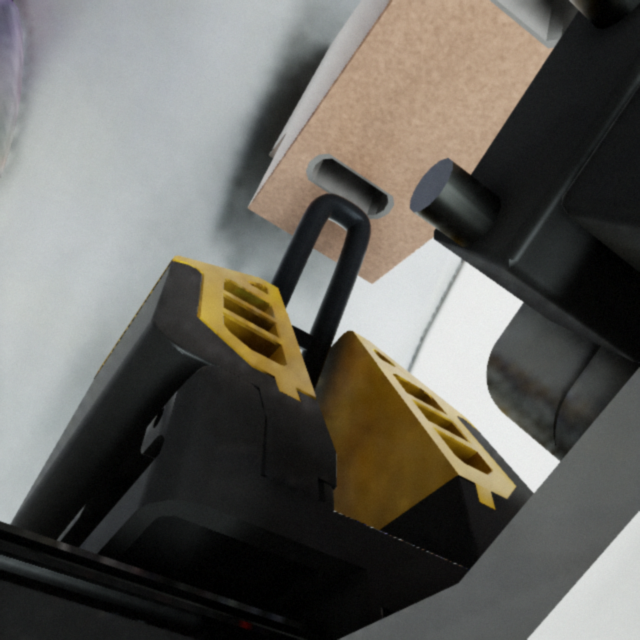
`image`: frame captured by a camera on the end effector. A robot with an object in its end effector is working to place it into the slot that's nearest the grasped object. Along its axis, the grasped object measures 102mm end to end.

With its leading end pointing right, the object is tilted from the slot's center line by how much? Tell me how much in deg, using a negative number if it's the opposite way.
1
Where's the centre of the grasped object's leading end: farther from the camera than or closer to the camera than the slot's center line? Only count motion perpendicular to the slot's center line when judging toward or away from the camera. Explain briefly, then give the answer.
Leading end at [347, 202], slot at [350, 188]
Gap along the axis ≈ 3.8 mm
Pushed straight in, it lands at [350, 193]
Its miss has a component of 4.7 px farther from the camera
Scale that way ≈ 2.61 px/mm
Offset = 4.7 / 2.61 = 1.8 mm
Final answer: farther
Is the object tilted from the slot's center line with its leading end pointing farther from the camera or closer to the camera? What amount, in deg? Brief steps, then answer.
Leading end at [347, 202]
30 mm back along its center line: [307, 297]
If it were straight, that would be at [314, 287]
The difference has a component of 14.9 px farther from the camera
At about 2.22 px/mm, that's 14.9 / 2.22 = 6.7 mm
Its back end leans asin(6.7 / 30) = 13° that way, so its leading end points closer to the camera
Final answer: 13° closer
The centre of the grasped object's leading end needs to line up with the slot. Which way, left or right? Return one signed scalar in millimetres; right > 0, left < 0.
-0.8
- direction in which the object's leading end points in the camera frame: [0.36, -0.88, 0.32]
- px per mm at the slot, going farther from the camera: 2.6
